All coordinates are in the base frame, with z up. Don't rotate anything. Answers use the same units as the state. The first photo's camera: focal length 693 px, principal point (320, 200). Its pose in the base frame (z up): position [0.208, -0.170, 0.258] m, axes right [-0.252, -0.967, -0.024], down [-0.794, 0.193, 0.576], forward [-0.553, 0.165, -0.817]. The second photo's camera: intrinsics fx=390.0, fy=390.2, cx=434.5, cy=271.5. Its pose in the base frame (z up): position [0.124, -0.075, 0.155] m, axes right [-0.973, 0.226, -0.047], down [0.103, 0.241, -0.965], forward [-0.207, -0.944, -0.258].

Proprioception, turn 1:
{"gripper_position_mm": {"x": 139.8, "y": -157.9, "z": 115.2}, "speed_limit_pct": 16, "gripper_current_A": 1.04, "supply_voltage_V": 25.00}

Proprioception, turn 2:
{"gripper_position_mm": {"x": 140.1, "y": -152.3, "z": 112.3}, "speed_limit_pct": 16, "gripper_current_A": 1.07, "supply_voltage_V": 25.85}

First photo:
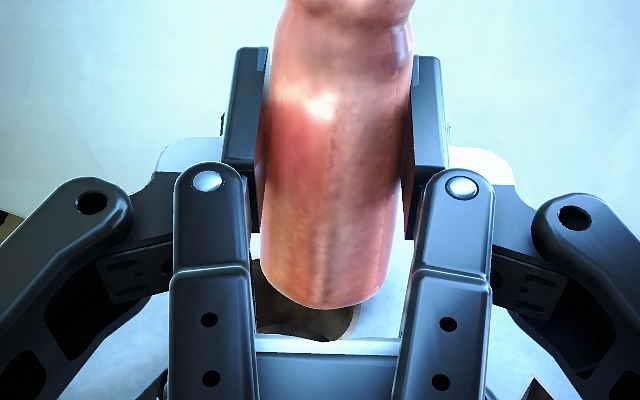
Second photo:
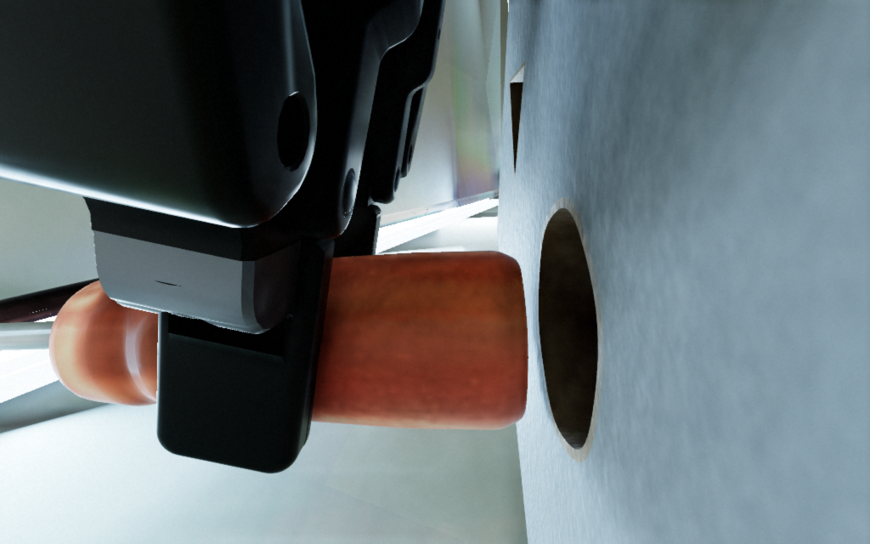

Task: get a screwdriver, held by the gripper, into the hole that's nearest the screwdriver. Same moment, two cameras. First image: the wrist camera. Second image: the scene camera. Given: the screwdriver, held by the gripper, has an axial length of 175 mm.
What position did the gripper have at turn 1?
{"x": 139.8, "y": -157.9, "z": 115.2}
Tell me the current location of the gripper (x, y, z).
{"x": 140.1, "y": -152.3, "z": 112.3}
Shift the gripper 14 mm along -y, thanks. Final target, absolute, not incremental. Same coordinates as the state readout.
{"x": 140.1, "y": -166.3, "z": 112.3}
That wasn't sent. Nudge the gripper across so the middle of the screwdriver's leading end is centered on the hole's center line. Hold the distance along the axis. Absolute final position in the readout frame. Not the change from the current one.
{"x": 143.1, "y": -142.9, "z": 118.8}
